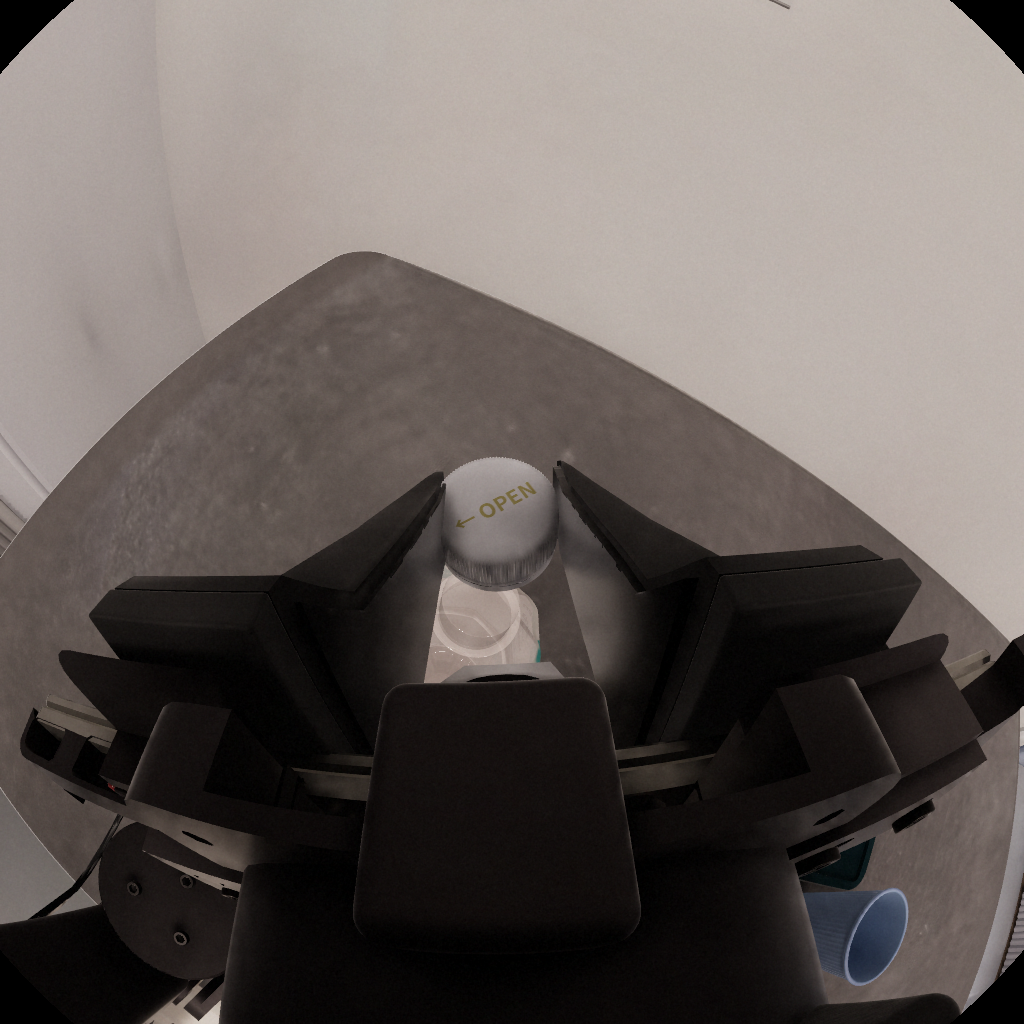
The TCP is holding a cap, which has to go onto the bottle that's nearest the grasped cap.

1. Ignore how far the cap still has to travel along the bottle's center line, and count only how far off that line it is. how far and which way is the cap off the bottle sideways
2.4 mm left
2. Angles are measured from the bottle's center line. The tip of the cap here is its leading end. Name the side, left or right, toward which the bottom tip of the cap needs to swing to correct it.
left
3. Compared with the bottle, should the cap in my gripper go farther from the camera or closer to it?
It should go closer to the camera.
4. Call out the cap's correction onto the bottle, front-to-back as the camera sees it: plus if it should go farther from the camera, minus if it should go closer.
-5.1 mm
